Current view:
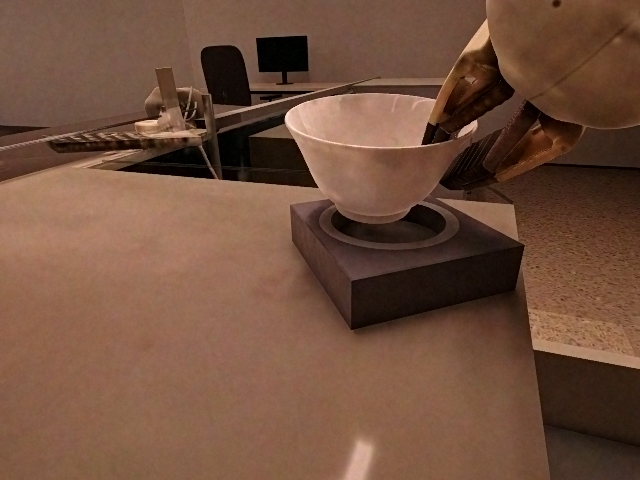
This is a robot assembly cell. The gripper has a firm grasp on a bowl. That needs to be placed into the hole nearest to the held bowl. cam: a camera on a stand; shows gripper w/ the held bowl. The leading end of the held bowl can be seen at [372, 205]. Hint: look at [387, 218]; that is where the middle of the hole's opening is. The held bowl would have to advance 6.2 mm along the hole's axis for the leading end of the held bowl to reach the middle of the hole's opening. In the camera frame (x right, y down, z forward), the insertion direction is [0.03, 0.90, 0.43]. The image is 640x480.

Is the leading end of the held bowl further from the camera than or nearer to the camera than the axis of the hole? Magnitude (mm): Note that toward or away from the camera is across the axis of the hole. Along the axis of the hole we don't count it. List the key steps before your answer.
Bottom at [372, 205], hole at [387, 218]
Gap along the axis ≈ 6.2 mm
Pushed straight in, it lands at [372, 212]
Its miss has a component of 5.7 px further from the camera
Scale that way ≈ 0.49 px/mm
Offset = 5.7 / 0.49 = 11.6 mm
Answer: 11.6 mm further
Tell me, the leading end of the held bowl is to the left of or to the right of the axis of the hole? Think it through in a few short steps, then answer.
Bottom at [372, 205], hole at [387, 218]
Gap along the axis ≈ 6.2 mm
Pushed straight in, it lands at [372, 212]
Its miss has a component of 15.5 px to the left
Scale that way ≈ 1.34 px/mm
Offset = 15.5 / 1.34 = 11.6 mm
Answer: left
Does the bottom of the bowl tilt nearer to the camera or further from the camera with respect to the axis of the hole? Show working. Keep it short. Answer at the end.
If it were straight, the bowl would be seen about 70° from end-on
It's seen about 62° from end-on
Its rear end leans 70 - 62 = 8° nearer to the camera, so its bottom points further from the camera
Answer: further
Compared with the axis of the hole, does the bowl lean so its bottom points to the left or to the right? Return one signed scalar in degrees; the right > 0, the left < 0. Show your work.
Bottom at [372, 205]
50 mm back along its center line: [376, 141]
If it were straight, that would be at [374, 138]
The difference has a component of 2.8 px to the right
At about 1.44 px/mm, that's 2.8 / 1.44 = 1.9 mm
Its rear end leans asin(1.9 / 50) = 2° that way, so its bottom points to the left
Answer: -2
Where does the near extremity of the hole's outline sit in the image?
[387, 243]
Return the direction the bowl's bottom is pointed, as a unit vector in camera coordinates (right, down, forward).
[0.01, 0.84, 0.55]
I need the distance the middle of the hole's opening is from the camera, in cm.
29.4 cm
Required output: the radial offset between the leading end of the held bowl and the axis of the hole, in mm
16.4
